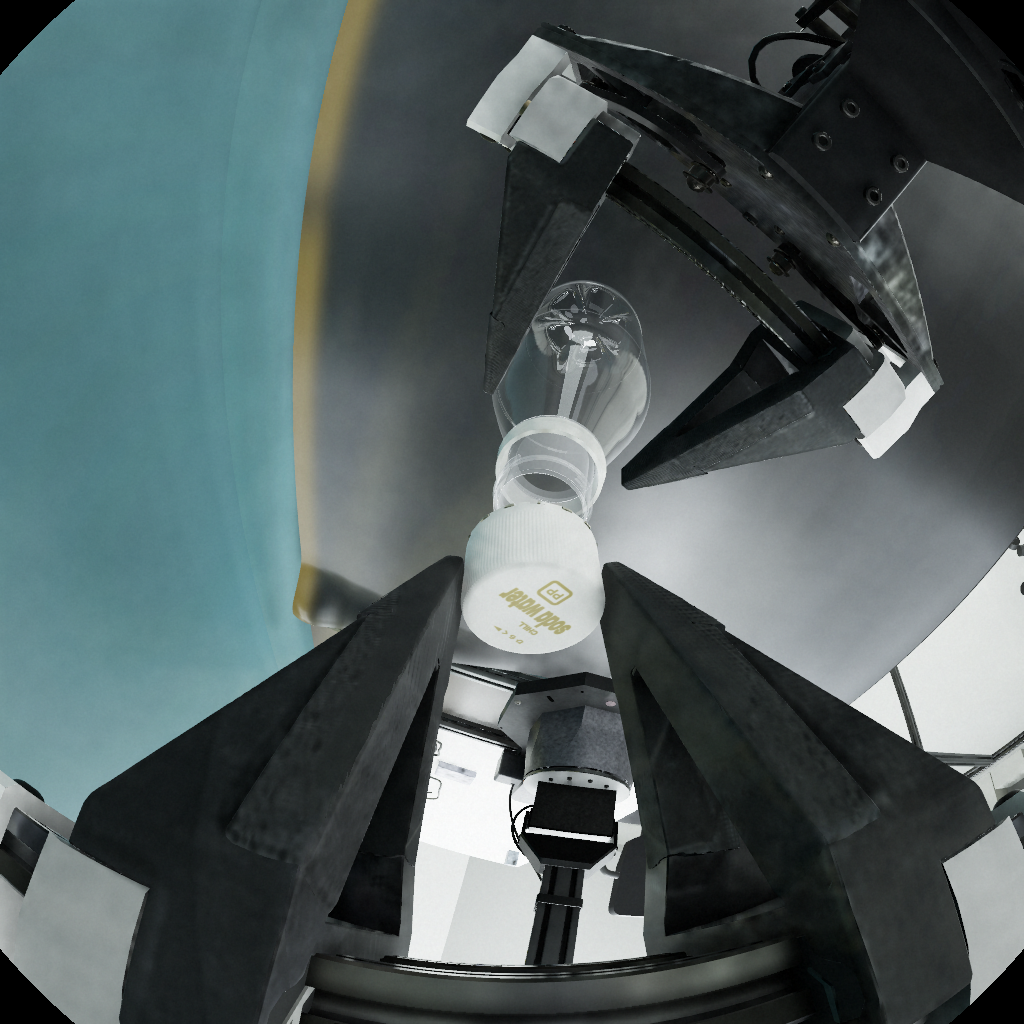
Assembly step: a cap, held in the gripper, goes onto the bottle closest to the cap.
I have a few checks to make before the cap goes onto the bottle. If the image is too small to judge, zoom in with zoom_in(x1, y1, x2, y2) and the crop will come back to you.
zoom_in(460, 400, 670, 610)
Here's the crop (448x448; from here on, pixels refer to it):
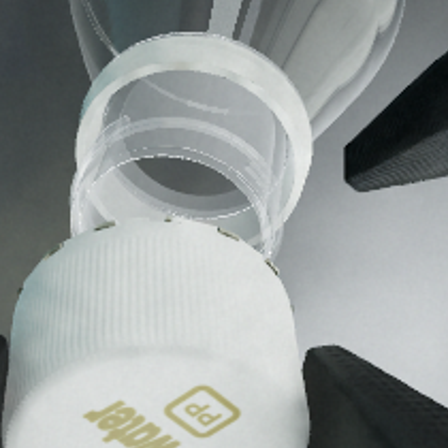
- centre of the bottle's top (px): (170, 235)
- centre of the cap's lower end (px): (152, 329)
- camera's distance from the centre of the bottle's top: 11.7 cm
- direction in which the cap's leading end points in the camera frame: [0.01, -0.60, 0.80]
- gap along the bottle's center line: 14.1 mm
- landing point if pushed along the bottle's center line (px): (172, 252)
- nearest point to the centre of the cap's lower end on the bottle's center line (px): (150, 312)
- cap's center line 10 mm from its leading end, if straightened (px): (136, 393)
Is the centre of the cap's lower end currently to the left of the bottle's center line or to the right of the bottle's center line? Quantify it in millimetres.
0.7 mm right
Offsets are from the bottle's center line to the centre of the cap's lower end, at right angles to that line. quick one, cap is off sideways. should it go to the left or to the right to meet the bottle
to the left
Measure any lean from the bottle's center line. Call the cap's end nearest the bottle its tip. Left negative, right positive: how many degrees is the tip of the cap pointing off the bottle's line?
-10.7°
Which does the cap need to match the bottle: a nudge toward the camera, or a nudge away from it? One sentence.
It needs a nudge toward the camera.
